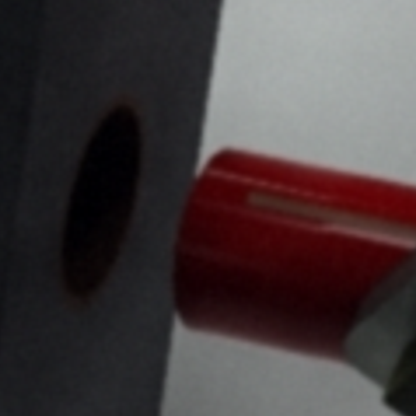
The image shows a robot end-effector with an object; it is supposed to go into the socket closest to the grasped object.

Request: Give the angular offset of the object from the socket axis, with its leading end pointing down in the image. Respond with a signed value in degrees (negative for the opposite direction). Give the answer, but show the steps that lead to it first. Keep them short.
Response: Leading end at [208, 239]
10 mm back along its center line: [321, 263]
If it were straight, that would be at [322, 268]
The difference has a component of 4.4 px up in the image
At about 12.32 px/mm, that's 4.4 / 12.32 = 0.4 mm
Its rear end leans asin(0.4 / 10) = 2° that way, so its leading end points down in the image
So: 2

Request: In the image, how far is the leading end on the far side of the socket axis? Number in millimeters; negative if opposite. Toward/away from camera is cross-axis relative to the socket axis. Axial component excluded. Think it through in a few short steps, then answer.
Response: Leading end at [208, 239], socket at [102, 202]
Gap along the axis ≈ 7.0 mm
Pushed straight in, it lands at [130, 219]
Its miss has a component of 31.1 px farther from the camera
Scale that way ≈ 3.78 px/mm
Offset = 31.1 / 3.78 = 8.2 mm
So: 8.2

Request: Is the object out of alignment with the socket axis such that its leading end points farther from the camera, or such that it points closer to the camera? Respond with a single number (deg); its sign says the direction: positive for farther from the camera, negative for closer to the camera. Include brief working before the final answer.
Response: If it were straight, the object would be seen about 73° from end-on
It's seen about 70° from end-on
Its rear end leans 73 - 70 = 3° closer to the camera, so its leading end points farther from the camera
So: 3

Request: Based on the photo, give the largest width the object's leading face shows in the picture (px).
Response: 188 px

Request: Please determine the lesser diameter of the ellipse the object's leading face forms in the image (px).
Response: 63 px

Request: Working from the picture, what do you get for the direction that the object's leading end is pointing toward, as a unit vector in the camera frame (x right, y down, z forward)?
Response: [-0.90, -0.18, 0.39]

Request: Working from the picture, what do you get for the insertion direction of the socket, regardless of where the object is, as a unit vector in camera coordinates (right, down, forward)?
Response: [-0.92, -0.22, 0.34]
